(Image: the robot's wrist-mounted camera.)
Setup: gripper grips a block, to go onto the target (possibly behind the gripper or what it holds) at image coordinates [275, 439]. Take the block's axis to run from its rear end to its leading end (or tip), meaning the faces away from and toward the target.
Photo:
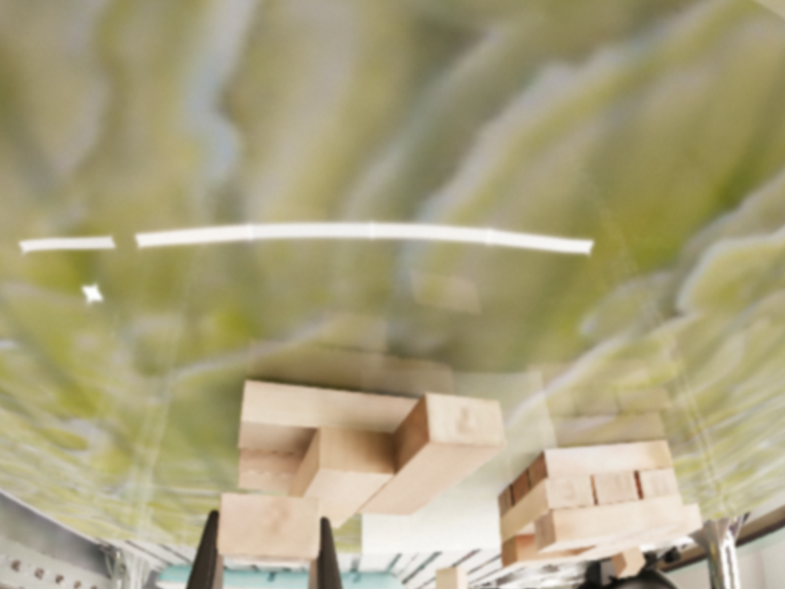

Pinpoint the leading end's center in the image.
[269, 516]
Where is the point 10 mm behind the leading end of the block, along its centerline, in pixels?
[267, 547]
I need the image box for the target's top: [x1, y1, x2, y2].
[236, 419, 318, 455]
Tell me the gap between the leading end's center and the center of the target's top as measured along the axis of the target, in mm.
27 mm
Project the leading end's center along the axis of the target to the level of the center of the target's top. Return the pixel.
[275, 438]
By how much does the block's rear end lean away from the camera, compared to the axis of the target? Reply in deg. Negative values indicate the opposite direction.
+6
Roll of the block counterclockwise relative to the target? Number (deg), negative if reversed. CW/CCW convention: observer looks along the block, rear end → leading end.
+5
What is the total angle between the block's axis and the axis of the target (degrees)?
6°
